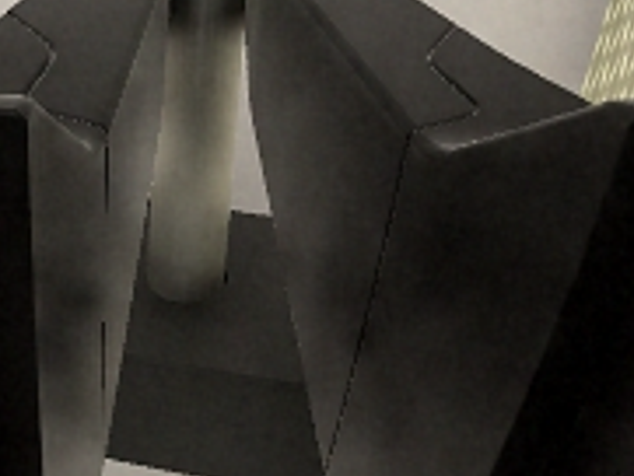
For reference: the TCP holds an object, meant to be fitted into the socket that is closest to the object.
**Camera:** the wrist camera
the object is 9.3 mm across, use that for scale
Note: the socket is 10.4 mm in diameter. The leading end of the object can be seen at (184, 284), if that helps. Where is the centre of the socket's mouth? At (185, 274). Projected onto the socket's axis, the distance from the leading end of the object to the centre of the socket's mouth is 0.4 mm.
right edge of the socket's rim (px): (227, 277)
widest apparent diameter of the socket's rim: 84 px
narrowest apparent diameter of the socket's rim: 48 px
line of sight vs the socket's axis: 54 degrees
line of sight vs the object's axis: 52 degrees
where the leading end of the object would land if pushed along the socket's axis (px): (184, 287)
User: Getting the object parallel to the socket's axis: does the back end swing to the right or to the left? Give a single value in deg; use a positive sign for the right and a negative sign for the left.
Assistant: 0
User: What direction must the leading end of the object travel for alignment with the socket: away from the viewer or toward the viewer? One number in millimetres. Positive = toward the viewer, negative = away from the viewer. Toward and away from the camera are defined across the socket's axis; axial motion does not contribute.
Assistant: -2.8
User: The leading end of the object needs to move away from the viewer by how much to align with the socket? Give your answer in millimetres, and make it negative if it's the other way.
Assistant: +2.8
